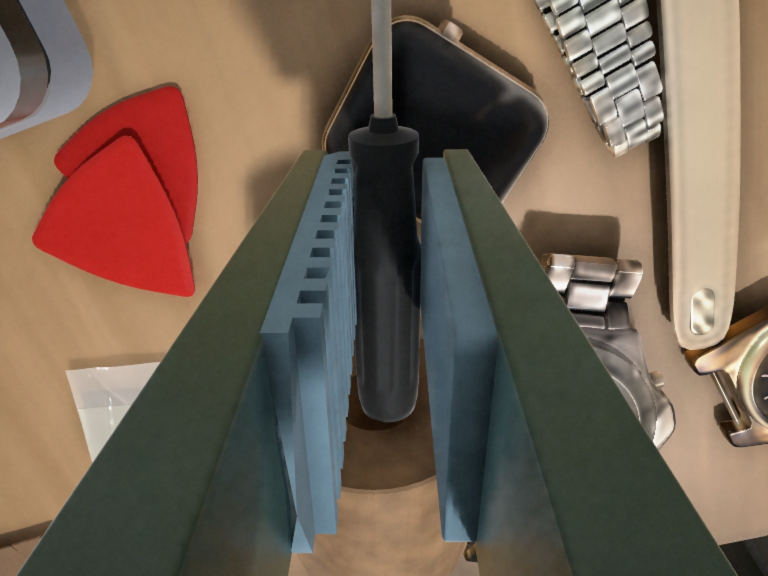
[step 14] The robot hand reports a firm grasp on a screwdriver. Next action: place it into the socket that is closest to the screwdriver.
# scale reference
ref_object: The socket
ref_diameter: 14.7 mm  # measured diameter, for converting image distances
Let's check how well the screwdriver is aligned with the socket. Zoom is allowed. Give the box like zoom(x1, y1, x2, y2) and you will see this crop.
zoom(220, 210, 540, 530)
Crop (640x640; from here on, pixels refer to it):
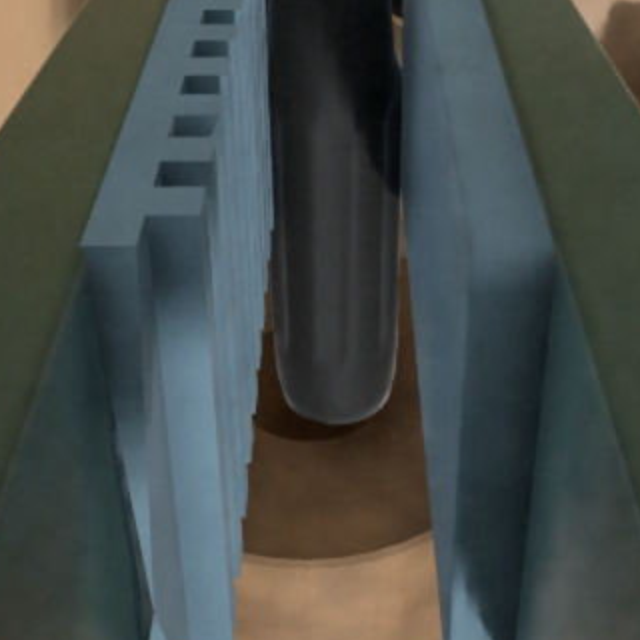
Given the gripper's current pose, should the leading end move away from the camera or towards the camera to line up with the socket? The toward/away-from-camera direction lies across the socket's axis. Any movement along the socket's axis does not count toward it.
Away
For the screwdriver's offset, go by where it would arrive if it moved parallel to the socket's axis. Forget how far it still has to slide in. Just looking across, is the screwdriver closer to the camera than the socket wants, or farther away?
closer
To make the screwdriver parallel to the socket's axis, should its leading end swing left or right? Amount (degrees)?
0°
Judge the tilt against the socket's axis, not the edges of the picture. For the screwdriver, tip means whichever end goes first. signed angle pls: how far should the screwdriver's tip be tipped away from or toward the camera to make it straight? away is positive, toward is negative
+4°
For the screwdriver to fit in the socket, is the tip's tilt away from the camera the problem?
No
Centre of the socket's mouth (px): (311, 377)
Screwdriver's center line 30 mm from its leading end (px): (330, 89)
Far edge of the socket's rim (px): (310, 321)
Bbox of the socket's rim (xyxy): [231, 321, 392, 441]
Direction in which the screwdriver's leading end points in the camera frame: [0.02, 0.85, 0.52]
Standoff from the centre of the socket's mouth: 2.5 mm
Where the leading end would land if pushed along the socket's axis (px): (337, 414)
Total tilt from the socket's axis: 4°
